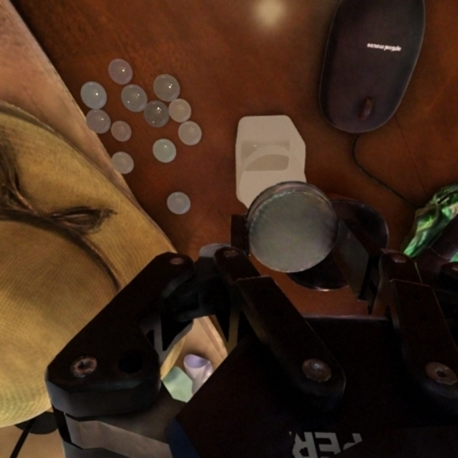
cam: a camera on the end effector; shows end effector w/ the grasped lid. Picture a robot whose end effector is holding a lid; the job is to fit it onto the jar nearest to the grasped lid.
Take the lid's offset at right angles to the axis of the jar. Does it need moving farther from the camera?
No.

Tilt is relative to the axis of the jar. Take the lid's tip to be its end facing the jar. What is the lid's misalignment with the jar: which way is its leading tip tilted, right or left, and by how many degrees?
Left, 4 degrees

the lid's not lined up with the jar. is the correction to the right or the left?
to the left

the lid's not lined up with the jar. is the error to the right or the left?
to the right

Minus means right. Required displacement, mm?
4 mm
